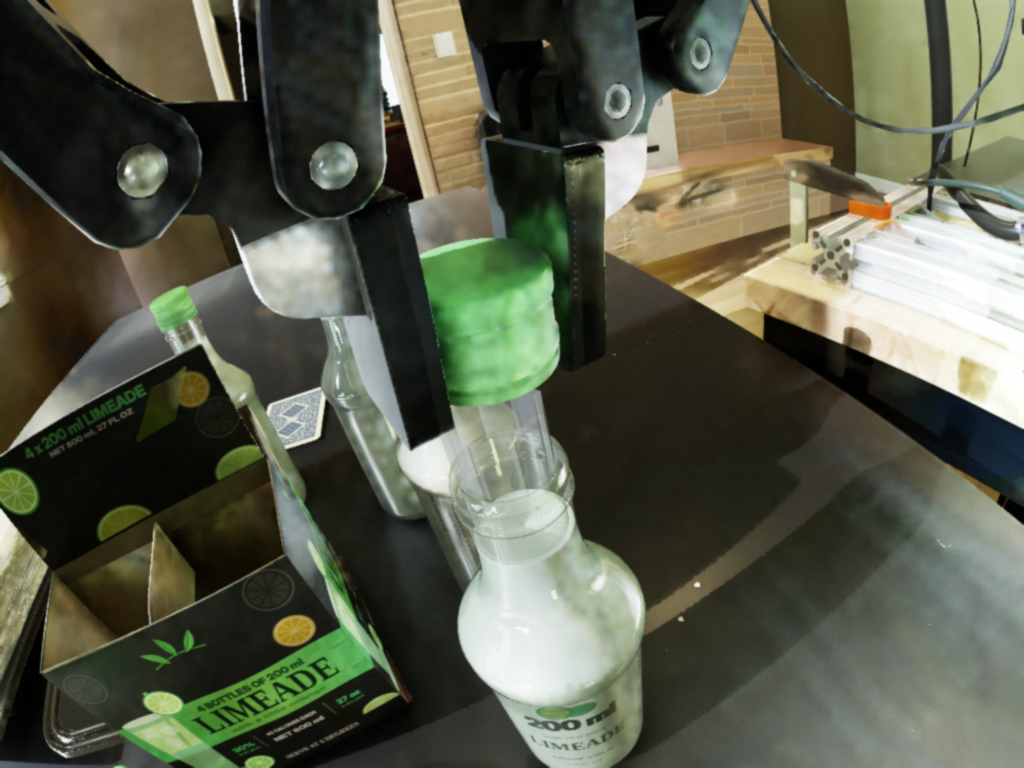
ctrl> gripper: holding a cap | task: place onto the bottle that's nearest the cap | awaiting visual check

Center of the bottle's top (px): [490, 412]
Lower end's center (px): [485, 360]
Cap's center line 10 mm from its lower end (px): [475, 308]
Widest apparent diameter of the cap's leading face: 149 px
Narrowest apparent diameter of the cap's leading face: 81 px
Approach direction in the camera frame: [0.21, 0.83, 0.53]
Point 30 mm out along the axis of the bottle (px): [447, 256]
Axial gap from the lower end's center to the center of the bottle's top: 11 mm
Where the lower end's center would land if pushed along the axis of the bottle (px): [499, 413]
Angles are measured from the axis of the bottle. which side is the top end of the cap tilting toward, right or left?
right
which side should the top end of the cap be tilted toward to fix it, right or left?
left
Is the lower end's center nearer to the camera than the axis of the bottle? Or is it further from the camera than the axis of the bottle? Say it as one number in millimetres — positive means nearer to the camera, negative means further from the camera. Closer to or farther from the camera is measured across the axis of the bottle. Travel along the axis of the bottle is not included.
1
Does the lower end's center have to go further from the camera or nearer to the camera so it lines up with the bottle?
Further
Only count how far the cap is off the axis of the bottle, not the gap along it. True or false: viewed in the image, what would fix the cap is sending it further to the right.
False
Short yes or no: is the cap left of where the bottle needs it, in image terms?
No
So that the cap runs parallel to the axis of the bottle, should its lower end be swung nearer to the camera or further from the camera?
Nearer
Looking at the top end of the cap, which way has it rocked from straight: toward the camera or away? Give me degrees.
Toward the camera, 4°
